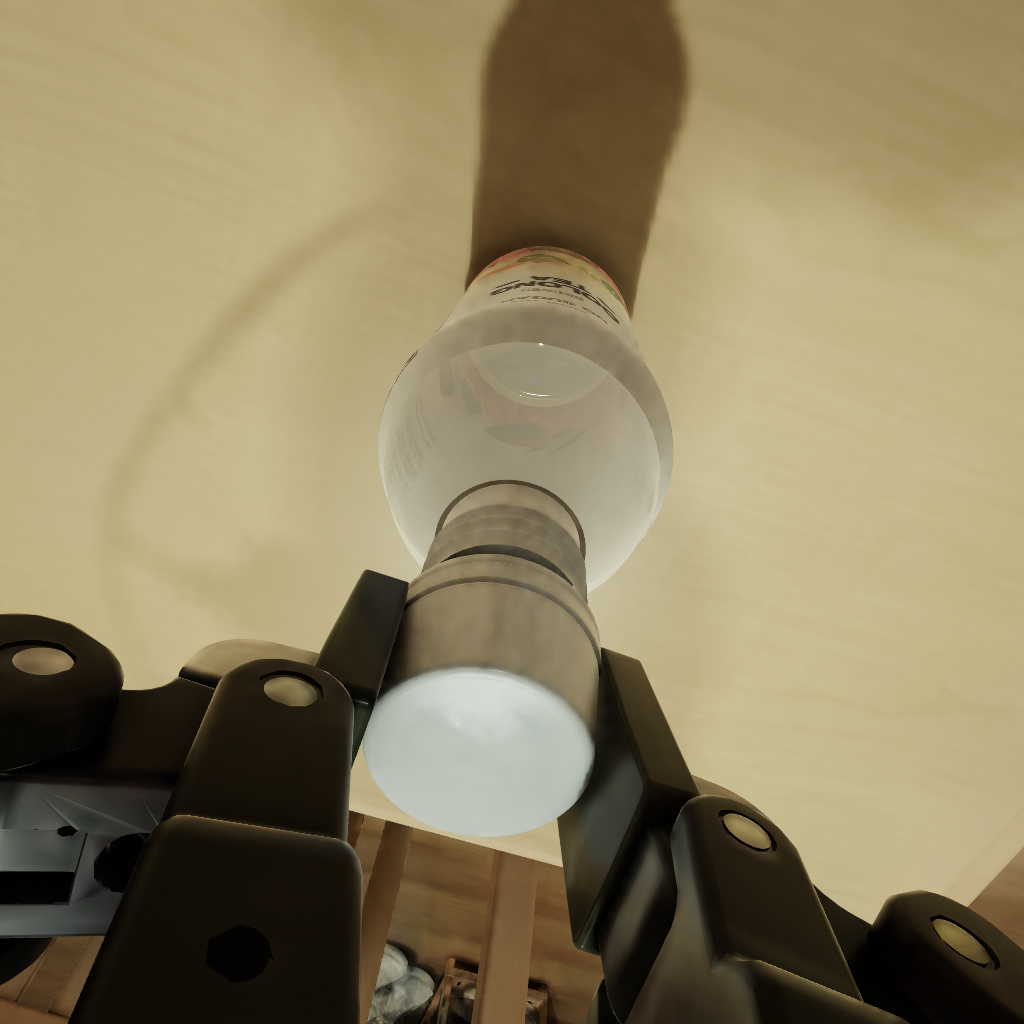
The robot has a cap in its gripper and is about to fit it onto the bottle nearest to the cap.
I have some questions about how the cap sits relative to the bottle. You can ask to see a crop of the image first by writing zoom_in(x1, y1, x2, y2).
zoom_in(350, 470, 710, 830)
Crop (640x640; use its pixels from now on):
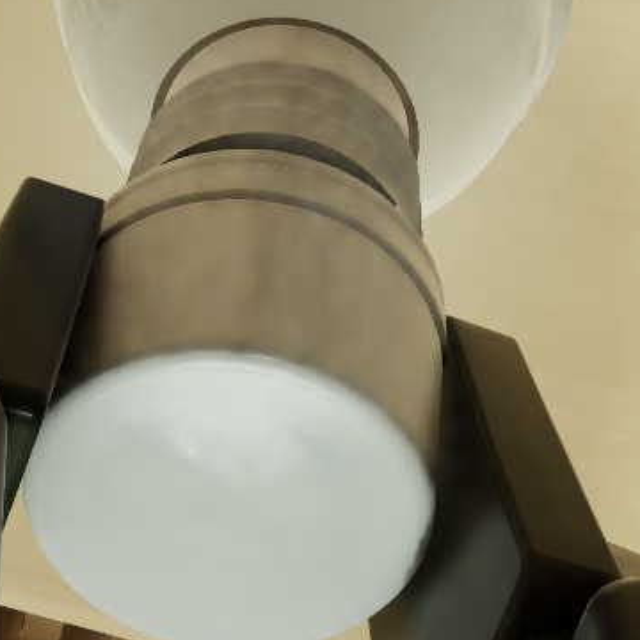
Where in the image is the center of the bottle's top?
(265, 260)
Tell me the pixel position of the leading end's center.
(253, 310)
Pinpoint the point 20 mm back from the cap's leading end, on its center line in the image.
(230, 481)
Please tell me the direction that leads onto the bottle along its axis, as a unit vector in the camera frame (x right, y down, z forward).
[0.07, -0.44, 0.89]
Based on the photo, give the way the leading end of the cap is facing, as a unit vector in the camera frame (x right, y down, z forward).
[0.06, -0.45, 0.89]
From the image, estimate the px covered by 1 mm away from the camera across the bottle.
9.7
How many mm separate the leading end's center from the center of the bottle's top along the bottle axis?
0.5 mm
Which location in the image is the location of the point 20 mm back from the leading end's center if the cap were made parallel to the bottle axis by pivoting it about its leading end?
(226, 479)
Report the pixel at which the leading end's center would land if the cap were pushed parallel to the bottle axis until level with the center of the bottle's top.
(254, 307)
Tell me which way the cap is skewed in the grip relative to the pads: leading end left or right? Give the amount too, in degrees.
right, 0.1 degrees
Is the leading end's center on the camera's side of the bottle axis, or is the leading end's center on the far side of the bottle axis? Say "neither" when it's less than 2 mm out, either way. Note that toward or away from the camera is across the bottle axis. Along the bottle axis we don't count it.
far side
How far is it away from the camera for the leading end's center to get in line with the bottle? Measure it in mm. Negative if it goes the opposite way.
-5.0
